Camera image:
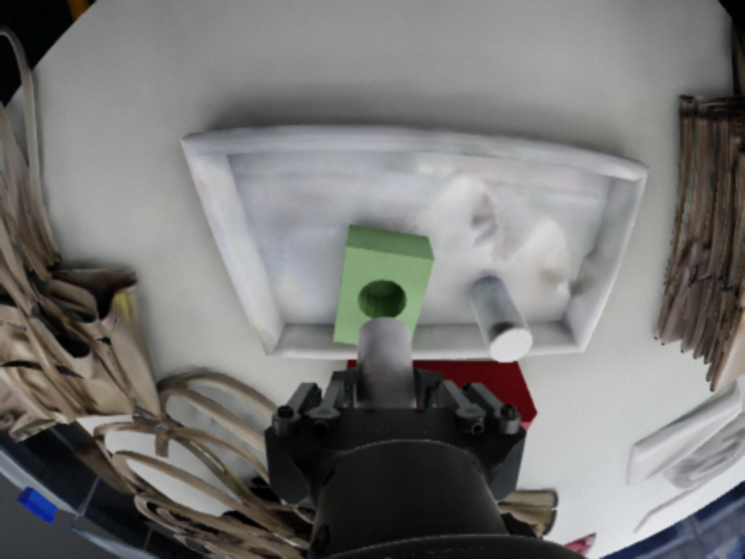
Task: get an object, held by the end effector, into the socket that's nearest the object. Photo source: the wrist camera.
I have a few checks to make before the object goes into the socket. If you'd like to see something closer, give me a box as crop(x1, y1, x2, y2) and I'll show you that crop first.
crop(270, 250, 480, 460)
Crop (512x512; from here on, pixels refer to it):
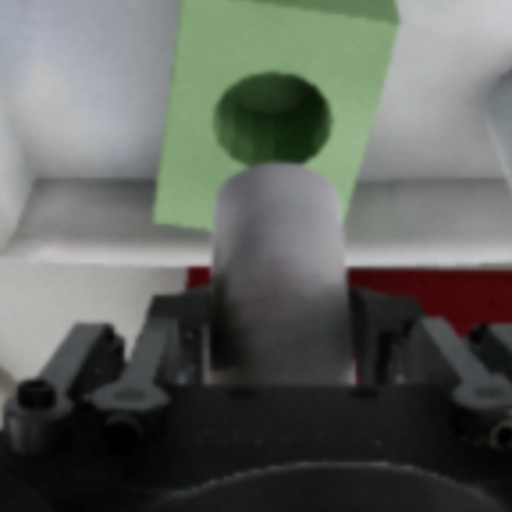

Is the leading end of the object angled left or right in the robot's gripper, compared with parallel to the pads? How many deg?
0°

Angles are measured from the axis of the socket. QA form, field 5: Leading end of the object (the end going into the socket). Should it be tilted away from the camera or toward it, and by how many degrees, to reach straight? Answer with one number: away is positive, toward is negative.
9°

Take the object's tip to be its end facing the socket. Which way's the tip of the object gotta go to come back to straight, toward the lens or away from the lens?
Away
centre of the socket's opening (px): [272, 123]
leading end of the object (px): [276, 199]
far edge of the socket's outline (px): [273, 171]
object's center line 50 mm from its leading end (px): [280, 349]
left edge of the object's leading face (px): [216, 200]
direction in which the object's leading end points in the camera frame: [0.00, -0.65, 0.76]
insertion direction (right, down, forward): [0.01, -0.52, 0.86]
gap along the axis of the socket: 35 mm
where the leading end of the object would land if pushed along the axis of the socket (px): [275, 129]
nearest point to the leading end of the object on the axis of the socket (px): [273, 192]
